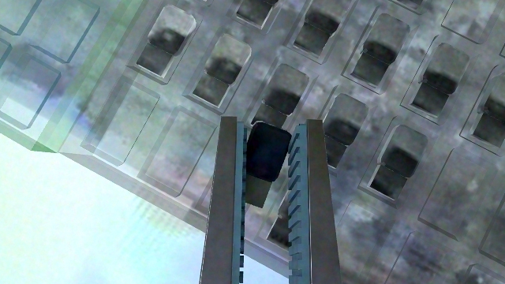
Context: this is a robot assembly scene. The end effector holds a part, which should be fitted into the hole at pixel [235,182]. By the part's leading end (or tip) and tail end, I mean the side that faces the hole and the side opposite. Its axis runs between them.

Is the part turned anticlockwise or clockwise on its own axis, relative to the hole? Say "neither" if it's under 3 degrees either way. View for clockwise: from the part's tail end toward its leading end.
Anticlockwise

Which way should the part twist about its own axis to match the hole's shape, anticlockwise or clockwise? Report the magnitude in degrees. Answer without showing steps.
8 degrees clockwise

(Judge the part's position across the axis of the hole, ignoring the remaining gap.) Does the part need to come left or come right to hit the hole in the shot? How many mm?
Left, 10 mm

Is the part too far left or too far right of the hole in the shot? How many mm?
Right, 10 mm

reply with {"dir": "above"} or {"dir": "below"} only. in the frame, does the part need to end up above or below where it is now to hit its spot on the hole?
{"dir": "below"}

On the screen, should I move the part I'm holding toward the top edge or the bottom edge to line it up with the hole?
bottom

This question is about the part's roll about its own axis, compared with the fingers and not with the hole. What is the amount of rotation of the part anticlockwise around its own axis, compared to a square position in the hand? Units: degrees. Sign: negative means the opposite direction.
-18

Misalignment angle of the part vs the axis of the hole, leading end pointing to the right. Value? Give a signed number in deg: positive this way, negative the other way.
-2

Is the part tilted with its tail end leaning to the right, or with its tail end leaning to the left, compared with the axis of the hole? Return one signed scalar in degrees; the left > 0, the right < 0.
-2

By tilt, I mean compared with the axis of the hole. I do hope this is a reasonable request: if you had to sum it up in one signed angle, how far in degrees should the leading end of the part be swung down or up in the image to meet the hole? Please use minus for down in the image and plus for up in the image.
-13°

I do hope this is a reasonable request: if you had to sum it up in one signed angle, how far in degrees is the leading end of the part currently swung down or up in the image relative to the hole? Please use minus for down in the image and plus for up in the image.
+13°
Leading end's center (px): (260, 162)
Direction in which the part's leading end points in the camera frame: [-0.01, -0.15, 0.99]

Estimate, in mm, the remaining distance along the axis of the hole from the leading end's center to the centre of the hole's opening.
Can't tell exactly when looking along the axis: probably 9 to 27 mm. A side view would settle it.
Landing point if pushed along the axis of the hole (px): (260, 163)
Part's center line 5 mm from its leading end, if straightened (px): (260, 161)
